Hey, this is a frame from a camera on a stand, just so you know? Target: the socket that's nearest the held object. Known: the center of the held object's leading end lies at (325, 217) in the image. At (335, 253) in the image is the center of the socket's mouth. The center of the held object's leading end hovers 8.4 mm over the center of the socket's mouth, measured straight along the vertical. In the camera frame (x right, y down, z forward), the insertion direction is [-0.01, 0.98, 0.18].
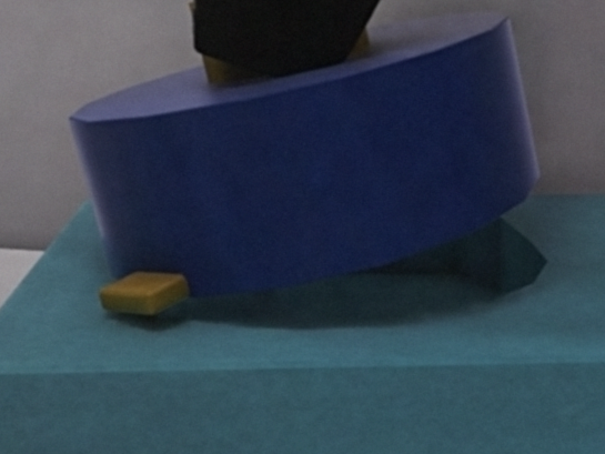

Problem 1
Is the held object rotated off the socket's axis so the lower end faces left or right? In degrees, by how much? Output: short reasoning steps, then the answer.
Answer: Lower end at (325, 217)
20 mm back along its center line: (298, 100)
If it were straight, that would be at (325, 97)
The difference has a component of 27.2 px left
At about 6.14 px/mm, that's 27.2 / 6.14 = 4.4 mm
Its rear end leans asin(4.4 / 20) = 13° that way, so its lower end points right
Answer: 13 degrees right

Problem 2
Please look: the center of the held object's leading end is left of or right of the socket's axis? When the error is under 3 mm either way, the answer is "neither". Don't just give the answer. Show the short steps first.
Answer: Lower end at (325, 217), socket at (335, 253)
Gap along the axis ≈ 8.4 mm
Pushed straight in, it lands at (325, 265)
Its miss has a component of 9.7 px left
Scale that way ≈ 5.85 px/mm
Offset = 9.7 / 5.85 = 1.7 mm
Answer: neither

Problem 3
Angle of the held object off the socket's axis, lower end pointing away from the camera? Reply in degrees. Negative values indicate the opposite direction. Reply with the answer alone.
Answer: 1

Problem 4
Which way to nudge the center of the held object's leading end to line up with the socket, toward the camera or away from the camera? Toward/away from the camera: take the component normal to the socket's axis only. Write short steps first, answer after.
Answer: Lower end at (325, 217), socket at (335, 253)
Gap along the axis ≈ 8.4 mm
Pushed straight in, it lands at (325, 265)
Its miss has a component of 12.5 px toward the camera
Scale that way ≈ 1.52 px/mm
Offset = 12.5 / 1.52 = 8.2 mm
Answer: Away

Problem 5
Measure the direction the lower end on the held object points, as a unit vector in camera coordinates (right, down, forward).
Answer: [0.22, 0.96, 0.20]

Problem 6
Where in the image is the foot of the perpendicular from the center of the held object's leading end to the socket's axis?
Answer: (335, 206)
